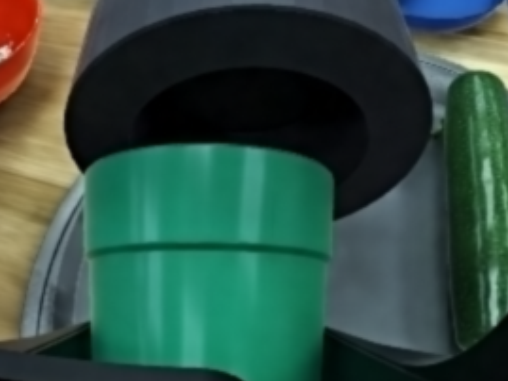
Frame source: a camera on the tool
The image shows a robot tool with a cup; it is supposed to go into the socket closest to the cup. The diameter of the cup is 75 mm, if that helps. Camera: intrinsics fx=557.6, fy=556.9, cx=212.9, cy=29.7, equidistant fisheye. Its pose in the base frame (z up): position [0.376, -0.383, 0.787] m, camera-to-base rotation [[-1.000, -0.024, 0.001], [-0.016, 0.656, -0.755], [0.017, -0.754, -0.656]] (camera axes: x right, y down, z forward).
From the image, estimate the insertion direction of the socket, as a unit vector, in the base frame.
[0.00, -1.00, 0.00]
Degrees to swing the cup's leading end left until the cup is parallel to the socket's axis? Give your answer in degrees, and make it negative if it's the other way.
0.0
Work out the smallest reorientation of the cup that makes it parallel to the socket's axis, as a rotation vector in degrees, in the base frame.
[16, 0, -1]
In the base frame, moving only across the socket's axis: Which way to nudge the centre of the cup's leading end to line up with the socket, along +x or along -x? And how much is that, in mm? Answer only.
12.6 mm -x
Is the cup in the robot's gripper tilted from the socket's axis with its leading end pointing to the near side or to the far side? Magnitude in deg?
16.2° to the near side
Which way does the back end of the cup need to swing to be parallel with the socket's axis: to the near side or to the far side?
near side
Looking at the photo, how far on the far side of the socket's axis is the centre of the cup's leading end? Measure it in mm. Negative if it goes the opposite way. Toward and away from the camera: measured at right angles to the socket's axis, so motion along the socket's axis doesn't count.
1.2
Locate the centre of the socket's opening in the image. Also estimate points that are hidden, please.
(249,152)
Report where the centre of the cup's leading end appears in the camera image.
(208,186)
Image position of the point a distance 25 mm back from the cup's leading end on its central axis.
(207,267)
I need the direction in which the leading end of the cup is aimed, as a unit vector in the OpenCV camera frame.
[0.01, -0.84, 0.54]
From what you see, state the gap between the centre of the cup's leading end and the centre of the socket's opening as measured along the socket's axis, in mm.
12.0
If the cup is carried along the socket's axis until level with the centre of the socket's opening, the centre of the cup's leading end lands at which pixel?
(209,154)
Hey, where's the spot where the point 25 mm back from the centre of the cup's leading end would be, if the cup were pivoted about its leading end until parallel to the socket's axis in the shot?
(206,260)
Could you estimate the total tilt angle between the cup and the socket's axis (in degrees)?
16.2
